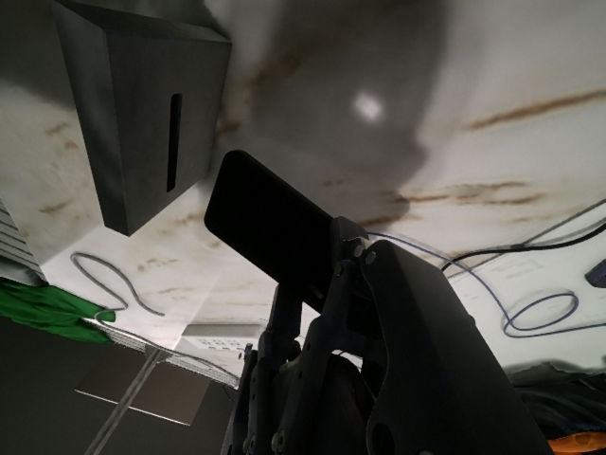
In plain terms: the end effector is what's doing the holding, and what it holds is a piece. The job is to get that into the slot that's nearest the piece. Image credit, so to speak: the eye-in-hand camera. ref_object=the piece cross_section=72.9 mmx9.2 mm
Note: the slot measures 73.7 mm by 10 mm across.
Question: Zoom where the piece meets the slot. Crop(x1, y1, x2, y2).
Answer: crop(120, 30, 430, 340)
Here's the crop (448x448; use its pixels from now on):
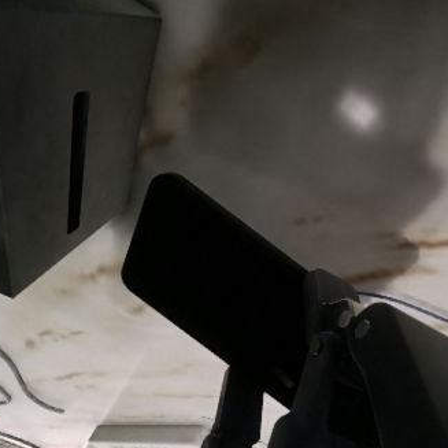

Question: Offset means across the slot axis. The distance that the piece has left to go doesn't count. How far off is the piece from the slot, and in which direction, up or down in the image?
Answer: 10.0 mm down

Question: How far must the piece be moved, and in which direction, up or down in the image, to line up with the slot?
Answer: 10.0 mm up

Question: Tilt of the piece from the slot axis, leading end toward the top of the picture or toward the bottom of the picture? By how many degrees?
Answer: up, 9°

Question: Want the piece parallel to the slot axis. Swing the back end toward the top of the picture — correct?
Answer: yes

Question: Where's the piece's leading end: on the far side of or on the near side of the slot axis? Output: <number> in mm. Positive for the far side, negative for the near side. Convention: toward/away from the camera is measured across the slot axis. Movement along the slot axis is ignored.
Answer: -1.1

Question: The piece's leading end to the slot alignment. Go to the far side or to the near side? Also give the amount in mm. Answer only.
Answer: far side, 1.1 mm

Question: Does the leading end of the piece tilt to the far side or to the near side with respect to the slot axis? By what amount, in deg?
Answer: far side, 9°

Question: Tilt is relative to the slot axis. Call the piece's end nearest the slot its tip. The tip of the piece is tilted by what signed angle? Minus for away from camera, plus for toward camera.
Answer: -9°

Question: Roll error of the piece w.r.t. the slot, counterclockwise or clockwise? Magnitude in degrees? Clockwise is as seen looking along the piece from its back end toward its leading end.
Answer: clockwise, 4°

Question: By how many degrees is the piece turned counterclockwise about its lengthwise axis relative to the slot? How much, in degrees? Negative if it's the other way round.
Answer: -4

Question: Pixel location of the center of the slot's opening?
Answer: (76, 173)

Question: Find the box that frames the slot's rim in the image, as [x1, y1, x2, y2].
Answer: [66, 89, 90, 236]

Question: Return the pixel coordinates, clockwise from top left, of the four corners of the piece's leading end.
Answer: (150, 174), (163, 171), (129, 269), (117, 276)

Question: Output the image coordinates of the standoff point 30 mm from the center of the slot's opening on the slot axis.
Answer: (137, 205)

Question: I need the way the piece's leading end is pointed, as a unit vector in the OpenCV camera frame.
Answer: [-0.80, -0.60, -0.01]

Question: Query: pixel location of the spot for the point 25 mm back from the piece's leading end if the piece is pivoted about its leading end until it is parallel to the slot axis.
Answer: (185, 253)

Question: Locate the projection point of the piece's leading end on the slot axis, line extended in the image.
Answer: (148, 211)

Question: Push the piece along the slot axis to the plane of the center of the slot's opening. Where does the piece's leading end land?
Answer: (65, 191)
